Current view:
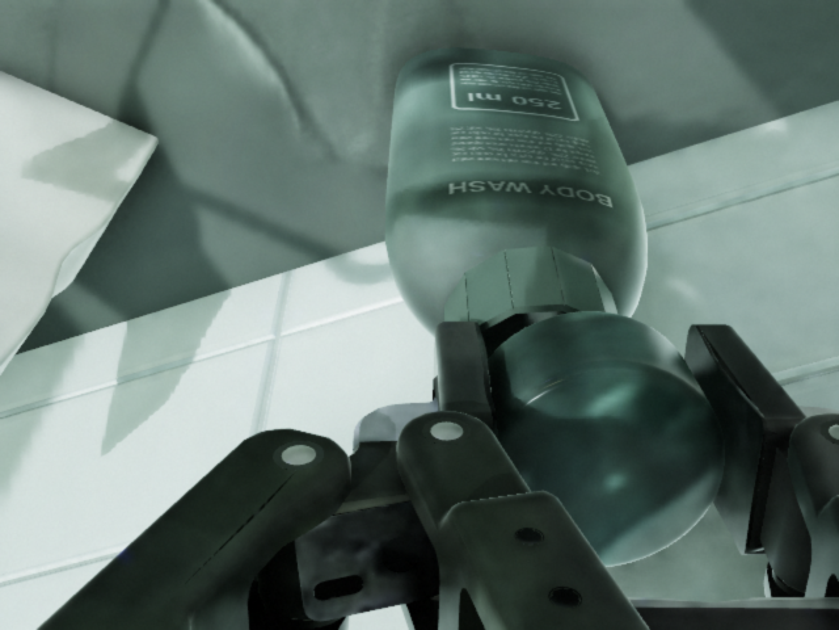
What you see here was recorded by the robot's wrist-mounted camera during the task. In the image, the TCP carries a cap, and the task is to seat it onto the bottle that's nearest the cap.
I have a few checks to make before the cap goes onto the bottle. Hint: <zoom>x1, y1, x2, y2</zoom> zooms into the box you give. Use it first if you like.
<zoom>339, 130, 839, 630</zoom>
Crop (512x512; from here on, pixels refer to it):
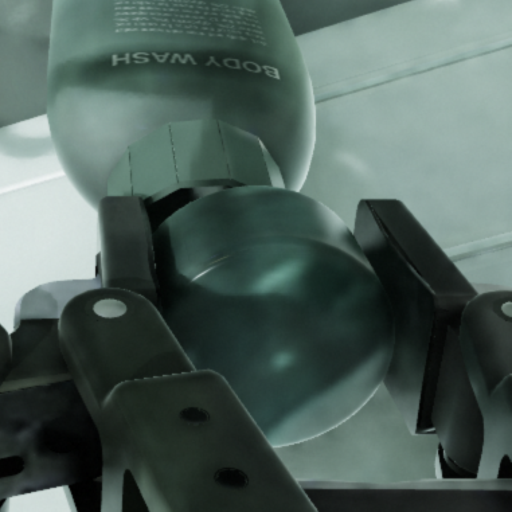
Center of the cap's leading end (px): [246, 279]
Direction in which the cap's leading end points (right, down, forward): [-0.02, -0.38, 0.92]
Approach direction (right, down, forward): [-0.01, -0.55, 0.83]
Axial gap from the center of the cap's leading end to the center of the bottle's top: 5.7 mm
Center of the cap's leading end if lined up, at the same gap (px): [207, 278]
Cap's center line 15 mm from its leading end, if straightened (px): [261, 340]
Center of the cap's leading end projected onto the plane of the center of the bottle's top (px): [242, 258]
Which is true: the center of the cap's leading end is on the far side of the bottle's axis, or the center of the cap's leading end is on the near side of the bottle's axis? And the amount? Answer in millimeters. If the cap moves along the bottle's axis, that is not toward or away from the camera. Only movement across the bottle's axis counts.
Far side, 1.9 mm
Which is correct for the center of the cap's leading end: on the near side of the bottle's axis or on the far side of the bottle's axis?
Far side
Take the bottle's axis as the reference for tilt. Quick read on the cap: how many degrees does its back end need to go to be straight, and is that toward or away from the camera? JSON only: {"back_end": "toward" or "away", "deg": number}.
{"back_end": "away", "deg": 10.7}
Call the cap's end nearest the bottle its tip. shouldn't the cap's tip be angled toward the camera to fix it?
yes
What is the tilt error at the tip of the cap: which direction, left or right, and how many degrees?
Left, 3.3°
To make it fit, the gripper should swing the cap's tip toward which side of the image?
Right
